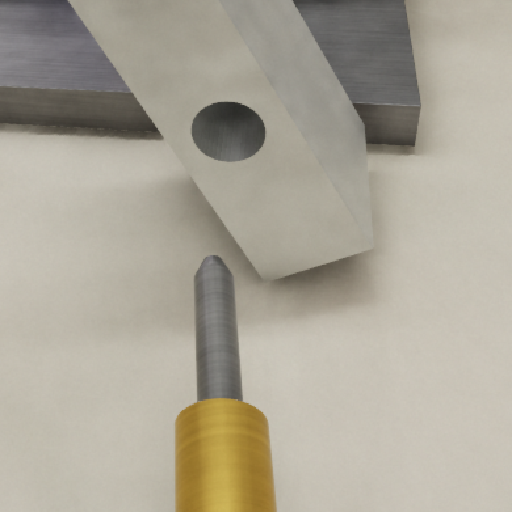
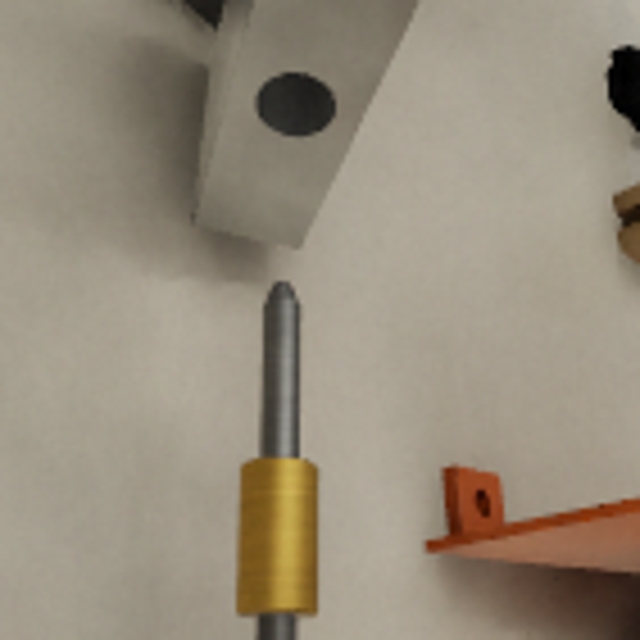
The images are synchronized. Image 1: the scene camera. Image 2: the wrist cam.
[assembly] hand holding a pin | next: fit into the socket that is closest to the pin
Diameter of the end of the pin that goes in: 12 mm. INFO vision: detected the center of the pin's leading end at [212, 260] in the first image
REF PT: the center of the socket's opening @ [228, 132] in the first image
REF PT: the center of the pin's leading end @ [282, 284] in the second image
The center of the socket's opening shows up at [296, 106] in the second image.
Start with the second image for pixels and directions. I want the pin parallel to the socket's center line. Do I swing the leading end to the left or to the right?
Right
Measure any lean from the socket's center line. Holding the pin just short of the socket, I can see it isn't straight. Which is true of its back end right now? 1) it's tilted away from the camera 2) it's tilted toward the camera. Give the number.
1
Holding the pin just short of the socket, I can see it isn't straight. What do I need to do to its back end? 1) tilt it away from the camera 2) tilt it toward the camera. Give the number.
2
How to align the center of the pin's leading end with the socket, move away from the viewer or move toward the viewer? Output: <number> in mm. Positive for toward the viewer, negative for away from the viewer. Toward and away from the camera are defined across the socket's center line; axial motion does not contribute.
0.0
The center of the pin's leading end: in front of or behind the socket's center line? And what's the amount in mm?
0.0 mm
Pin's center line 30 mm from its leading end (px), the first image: [221, 430]
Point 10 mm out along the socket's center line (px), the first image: [223, 165]
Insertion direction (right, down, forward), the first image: [0.19, -0.58, 0.79]
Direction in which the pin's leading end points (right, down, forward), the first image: [0.07, -0.62, 0.79]
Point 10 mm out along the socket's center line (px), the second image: [292, 156]
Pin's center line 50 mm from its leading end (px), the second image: [277, 605]
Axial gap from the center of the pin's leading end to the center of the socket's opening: 34.1 mm
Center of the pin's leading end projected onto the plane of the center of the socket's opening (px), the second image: [296, 106]
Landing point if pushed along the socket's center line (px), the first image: [228, 132]
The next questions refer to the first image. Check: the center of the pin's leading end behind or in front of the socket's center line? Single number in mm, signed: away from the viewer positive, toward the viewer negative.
0.0
